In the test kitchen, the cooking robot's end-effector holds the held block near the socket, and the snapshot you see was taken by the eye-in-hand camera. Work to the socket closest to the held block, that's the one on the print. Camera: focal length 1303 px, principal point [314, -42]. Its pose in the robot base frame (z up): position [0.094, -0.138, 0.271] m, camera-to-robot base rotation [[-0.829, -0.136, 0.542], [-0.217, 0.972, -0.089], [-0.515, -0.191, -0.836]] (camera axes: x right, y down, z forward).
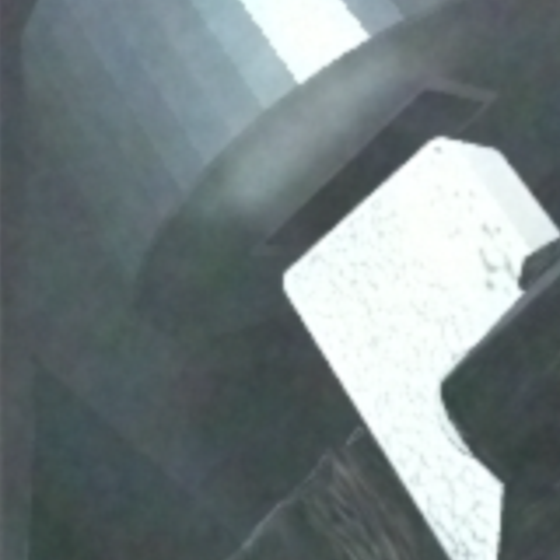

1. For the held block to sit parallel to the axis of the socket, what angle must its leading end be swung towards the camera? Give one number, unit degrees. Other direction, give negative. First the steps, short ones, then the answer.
If it were straight, the held block would be seen about 72° from end-on
It's seen about 72° from end-on
Its tail end leans 72 - 72 = 0°
=> 0
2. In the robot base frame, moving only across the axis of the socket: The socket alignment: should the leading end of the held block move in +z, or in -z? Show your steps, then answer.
Move right ≈ 2.2 mm, along [-0.56, -0.74, -0.36]
Move away from the camera ≈ 5.9 mm, along [0.22, 0.29, -0.93]
z: 2.2 × -0.36 + 5.9 × -0.93 = -6.3 mm
=> -z
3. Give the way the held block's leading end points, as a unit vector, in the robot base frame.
[0.79, -0.61, -0.01]
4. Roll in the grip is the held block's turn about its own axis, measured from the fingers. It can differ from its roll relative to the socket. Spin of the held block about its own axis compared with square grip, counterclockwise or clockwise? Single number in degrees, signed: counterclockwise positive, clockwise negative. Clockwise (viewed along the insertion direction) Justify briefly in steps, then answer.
Across its leading end, its midline runs from [310, 277] to [466, 137]
Square in the fingers, that would run from [313, 277] to [463, 136]
So it's rolled about 4° clockwise
=> -4
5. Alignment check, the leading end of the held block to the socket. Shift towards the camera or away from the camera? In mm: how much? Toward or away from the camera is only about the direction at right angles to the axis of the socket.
5.9 mm away
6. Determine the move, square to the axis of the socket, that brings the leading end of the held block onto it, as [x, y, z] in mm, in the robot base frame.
[0.1, 0.1, -6.3]
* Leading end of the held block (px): [386, 208]
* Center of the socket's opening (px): [376, 172]
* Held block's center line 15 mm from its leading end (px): [438, 284]
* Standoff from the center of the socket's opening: 8.2 mm
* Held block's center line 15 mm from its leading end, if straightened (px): [439, 283]
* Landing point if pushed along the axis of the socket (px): [359, 170]
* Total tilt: 1°
